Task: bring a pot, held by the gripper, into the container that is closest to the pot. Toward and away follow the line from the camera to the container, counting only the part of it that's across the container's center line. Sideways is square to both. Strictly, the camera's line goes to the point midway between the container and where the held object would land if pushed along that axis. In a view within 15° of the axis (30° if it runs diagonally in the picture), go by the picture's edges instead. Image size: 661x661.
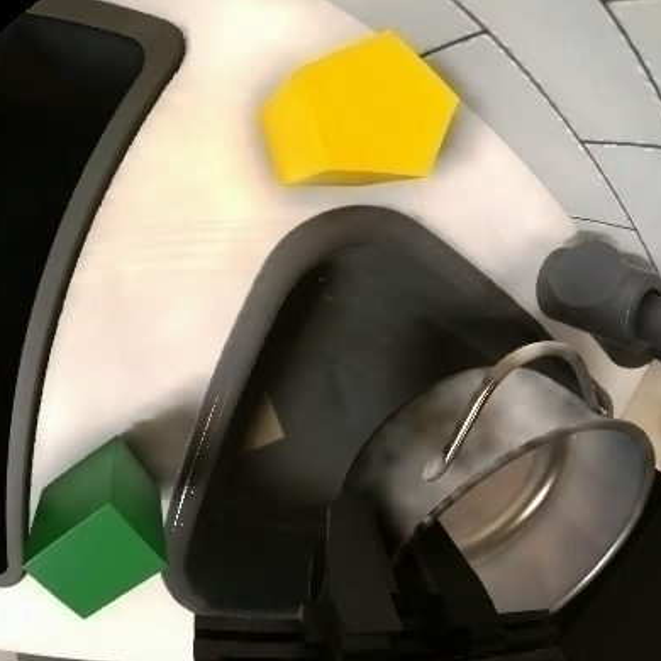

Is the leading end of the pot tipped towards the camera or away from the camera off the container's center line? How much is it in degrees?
Away, 1.0°
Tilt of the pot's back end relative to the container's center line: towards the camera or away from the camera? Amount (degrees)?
Towards, 1.0°
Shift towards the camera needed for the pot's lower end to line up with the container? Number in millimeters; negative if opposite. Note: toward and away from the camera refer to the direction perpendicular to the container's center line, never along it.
-19
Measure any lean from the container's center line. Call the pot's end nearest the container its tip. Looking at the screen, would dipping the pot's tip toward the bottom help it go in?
Yes
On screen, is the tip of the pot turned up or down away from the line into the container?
up
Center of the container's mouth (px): (450, 493)
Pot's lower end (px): (458, 477)
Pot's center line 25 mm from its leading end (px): (489, 517)
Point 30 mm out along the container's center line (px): (489, 530)
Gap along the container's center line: 13 mm
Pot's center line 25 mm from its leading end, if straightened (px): (496, 511)
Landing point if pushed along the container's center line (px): (441, 462)
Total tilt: 8.3°
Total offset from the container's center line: 21 mm
